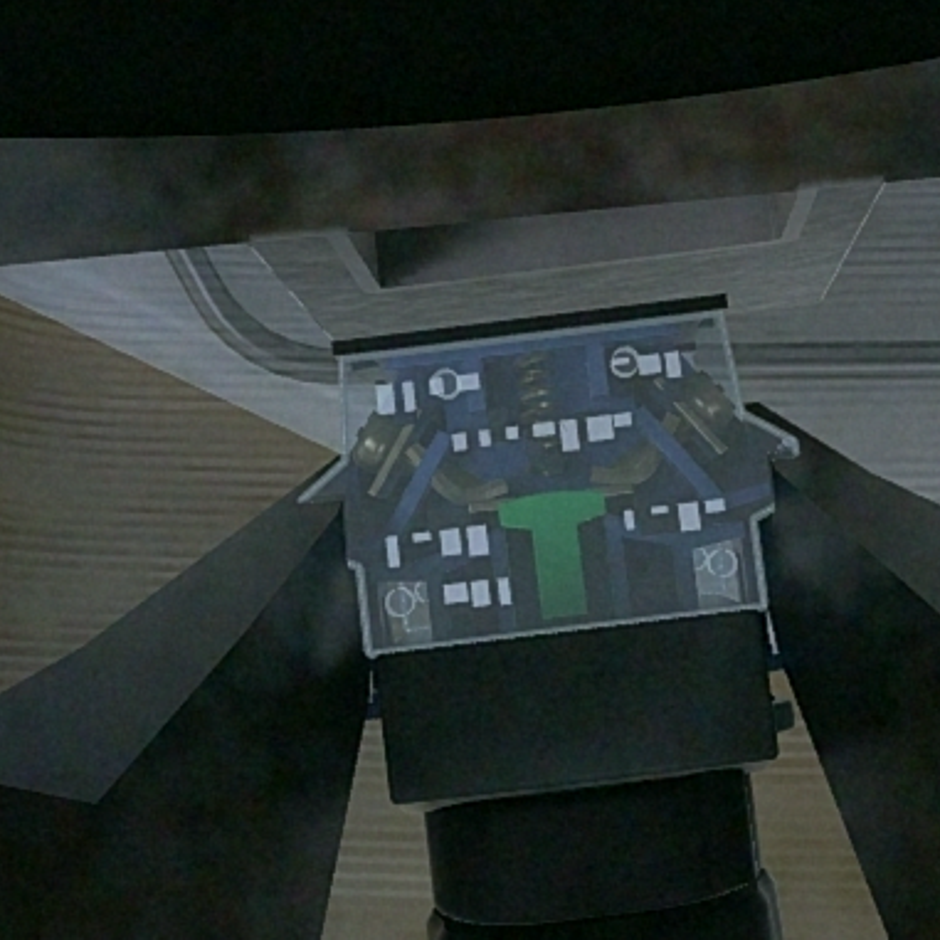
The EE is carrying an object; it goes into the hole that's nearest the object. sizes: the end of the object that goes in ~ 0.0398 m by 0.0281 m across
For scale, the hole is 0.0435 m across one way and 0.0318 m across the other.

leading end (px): (532, 341)
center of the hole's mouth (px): (575, 217)
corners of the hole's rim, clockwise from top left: (317, 189), (823, 125), (780, 239), (381, 289)
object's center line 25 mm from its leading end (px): (566, 622)
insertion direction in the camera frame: [-0.11, -0.98, 0.19]
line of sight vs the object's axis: 82 degrees
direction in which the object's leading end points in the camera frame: [-0.12, -0.99, 0.09]
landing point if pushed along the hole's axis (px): (515, 195)
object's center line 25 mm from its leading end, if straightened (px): (564, 623)
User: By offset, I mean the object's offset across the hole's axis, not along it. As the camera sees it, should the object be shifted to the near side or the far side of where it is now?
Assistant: the far side
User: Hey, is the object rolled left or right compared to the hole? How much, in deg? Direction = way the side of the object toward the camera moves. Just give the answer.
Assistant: 2 degrees right
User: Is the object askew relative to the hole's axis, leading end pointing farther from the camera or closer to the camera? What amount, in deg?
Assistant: 6 degrees closer
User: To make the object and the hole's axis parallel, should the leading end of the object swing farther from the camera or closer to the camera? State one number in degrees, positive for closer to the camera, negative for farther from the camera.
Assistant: -6
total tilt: 6 degrees
